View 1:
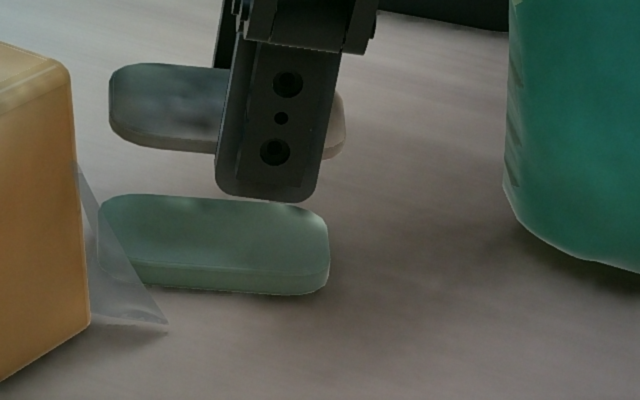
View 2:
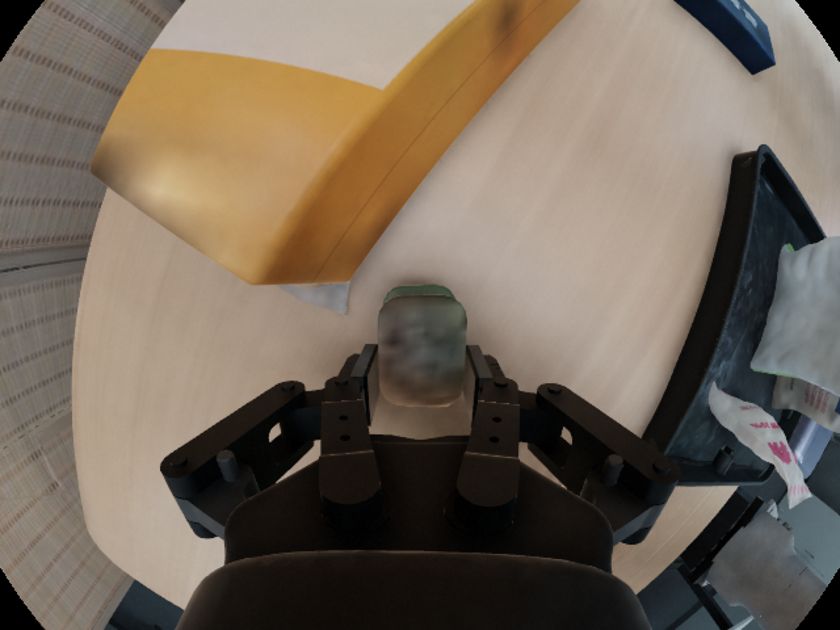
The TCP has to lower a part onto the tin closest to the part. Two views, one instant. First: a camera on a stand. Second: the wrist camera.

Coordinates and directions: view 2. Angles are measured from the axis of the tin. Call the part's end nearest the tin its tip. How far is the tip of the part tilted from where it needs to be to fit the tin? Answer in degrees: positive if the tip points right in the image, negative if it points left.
+4°
